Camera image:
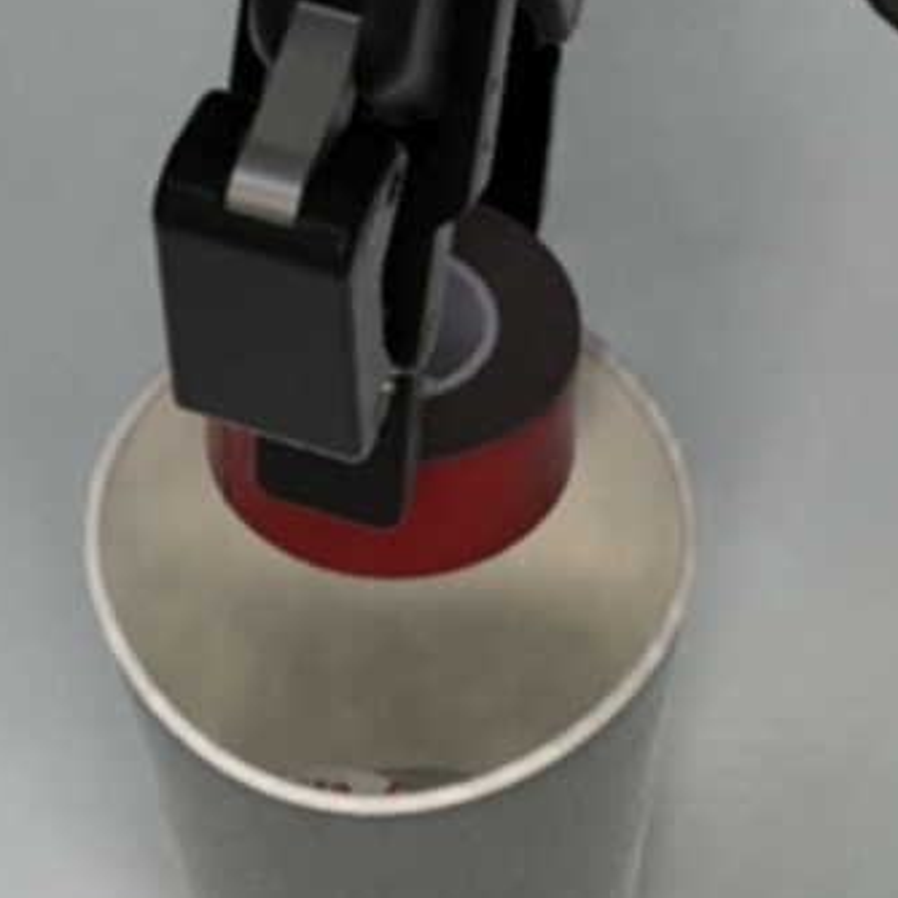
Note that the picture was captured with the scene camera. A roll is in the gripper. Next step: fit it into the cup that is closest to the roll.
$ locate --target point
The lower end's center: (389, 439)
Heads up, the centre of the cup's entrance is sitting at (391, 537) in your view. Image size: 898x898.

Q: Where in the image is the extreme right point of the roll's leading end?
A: (576, 435)

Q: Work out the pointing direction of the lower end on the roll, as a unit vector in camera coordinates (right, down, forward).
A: [-0.06, 0.62, 0.78]

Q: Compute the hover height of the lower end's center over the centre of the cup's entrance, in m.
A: 0.0088

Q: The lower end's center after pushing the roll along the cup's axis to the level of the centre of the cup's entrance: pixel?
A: (391, 470)

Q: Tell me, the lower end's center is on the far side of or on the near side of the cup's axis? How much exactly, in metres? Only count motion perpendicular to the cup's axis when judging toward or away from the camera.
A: 0.0109 m to the far side

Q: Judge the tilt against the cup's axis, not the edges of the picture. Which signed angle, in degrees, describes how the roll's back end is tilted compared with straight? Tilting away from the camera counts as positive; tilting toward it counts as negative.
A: +10°
